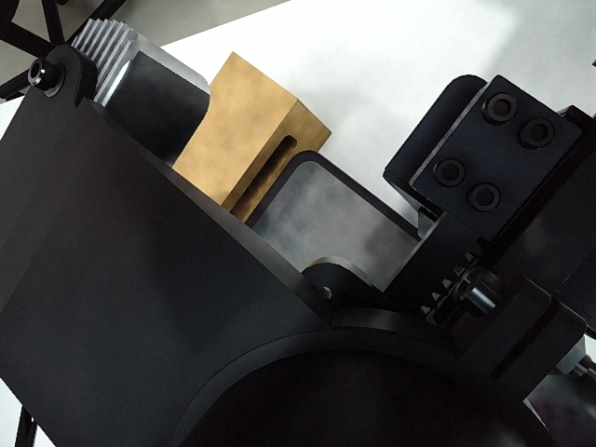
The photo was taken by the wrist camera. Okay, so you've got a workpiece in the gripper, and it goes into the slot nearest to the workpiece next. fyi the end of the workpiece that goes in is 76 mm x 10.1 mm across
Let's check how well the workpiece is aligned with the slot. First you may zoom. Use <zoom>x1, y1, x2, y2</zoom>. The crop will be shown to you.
<zoom>150, 60, 420, 330</zoom>
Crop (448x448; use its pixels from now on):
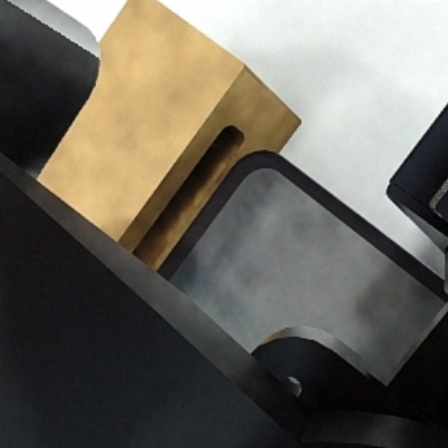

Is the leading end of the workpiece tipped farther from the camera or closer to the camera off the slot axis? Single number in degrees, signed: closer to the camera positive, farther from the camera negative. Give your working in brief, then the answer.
If it were straight, the workpiece would be seen about 65° from end-on
It's seen about 56° from end-on
Its tail end leans 65 - 56 = 9° closer to the camera, so its leading end points farther from the camera
Final answer: -9

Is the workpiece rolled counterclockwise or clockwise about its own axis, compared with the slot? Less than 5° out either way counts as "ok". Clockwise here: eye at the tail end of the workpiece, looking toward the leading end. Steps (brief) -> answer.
Across its leading end, its midline runs from (120, 329) to (248, 154)
Matched to the slot, that would run from (119, 329) to (248, 155)
So it's rolled about 0°
Final answer: ok
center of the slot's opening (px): (156, 240)
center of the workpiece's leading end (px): (182, 244)
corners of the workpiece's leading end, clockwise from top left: (240, 149), (255, 159), (129, 331), (110, 327)
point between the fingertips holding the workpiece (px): (375, 423)
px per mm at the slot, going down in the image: 3.4
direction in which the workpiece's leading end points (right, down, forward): [-0.65, -0.59, 0.47]
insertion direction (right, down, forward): [-0.71, -0.62, 0.34]
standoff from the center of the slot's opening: 7.5 mm
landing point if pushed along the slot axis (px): (165, 229)
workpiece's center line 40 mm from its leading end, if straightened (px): (282, 332)
